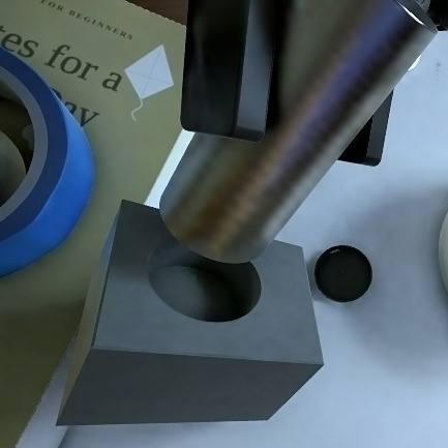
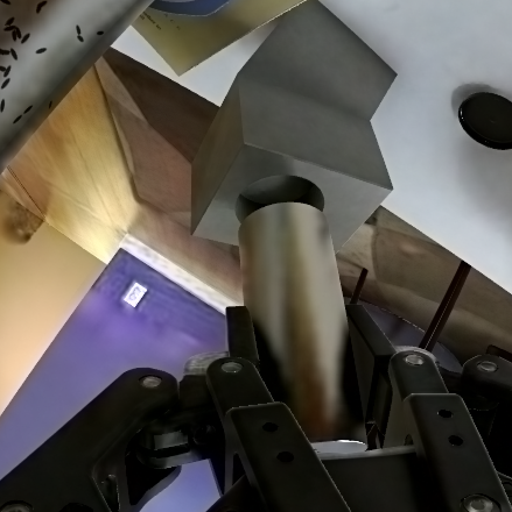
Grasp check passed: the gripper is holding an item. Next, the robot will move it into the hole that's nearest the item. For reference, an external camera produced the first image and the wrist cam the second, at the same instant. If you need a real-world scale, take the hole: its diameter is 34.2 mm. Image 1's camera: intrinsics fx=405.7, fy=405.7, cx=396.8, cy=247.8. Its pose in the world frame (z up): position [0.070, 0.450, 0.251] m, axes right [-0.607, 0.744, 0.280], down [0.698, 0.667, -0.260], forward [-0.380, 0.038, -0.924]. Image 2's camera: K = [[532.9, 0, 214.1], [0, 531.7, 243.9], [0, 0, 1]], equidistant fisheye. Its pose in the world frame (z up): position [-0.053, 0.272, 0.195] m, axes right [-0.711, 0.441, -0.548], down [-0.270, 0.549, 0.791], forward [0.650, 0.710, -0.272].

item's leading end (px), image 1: (218, 219)
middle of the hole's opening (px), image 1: (208, 275)
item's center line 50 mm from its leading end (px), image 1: (308, 83)
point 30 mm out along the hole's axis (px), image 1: (249, 209)
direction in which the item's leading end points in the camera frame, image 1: [-0.64, 0.60, 0.48]
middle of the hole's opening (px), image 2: (279, 207)
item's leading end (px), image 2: (283, 231)
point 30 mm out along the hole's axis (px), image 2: (288, 272)
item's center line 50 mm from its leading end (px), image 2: (301, 365)
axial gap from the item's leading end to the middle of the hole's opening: 18 mm
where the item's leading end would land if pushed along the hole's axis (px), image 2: (278, 194)
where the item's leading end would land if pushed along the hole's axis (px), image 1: (196, 258)
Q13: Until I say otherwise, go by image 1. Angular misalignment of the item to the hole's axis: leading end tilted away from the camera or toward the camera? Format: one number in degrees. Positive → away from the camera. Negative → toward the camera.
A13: 1.2
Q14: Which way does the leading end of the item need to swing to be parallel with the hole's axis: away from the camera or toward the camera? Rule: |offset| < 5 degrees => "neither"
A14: neither
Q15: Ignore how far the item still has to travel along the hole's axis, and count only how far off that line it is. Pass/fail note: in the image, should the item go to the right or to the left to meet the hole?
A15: To the right
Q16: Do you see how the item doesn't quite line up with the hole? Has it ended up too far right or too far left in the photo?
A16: It's ended up too far left.
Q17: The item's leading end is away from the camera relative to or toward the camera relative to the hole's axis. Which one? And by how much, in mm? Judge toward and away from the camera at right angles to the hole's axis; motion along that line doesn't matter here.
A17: away, 5 mm
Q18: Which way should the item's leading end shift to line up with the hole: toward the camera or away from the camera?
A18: toward
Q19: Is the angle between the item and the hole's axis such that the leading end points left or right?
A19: left
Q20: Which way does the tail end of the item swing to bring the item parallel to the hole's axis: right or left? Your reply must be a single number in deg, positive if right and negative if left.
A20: -2.7
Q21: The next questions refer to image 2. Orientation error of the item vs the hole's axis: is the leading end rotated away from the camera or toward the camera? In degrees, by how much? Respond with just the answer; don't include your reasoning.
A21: toward, 2.9 degrees
